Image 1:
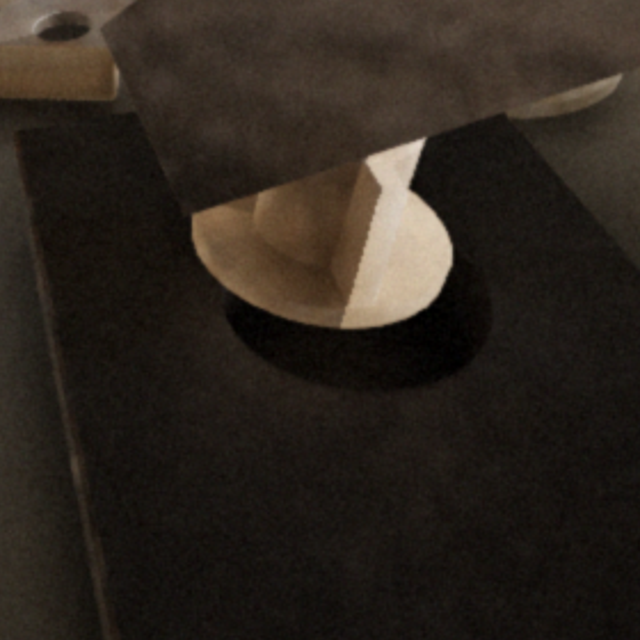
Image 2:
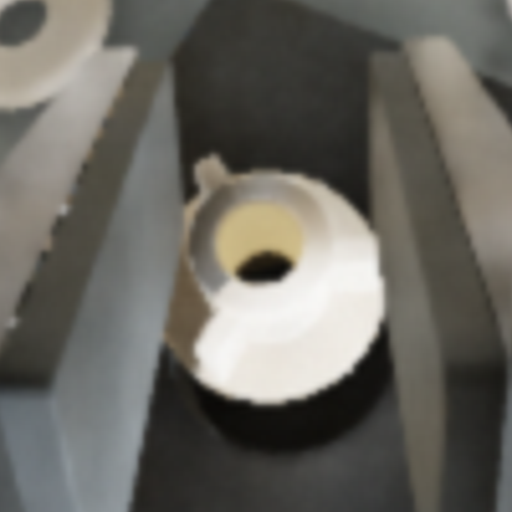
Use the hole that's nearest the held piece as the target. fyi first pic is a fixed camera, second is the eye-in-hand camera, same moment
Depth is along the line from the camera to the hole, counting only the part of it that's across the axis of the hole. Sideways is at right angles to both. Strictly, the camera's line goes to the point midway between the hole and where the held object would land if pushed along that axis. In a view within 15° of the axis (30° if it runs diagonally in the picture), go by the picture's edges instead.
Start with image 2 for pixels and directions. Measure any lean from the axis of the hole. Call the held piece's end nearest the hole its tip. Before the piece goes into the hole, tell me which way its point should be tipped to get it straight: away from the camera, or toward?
Toward
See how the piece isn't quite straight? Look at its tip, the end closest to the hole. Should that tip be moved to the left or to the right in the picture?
Right
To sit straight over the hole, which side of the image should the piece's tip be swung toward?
Right
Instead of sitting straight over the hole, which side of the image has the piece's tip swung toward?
Left
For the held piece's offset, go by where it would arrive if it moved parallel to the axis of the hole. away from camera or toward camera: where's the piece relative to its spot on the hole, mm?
away from camera, 4 mm
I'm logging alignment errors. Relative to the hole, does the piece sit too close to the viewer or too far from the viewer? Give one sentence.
It sits too far from the viewer.
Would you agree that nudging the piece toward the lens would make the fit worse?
No
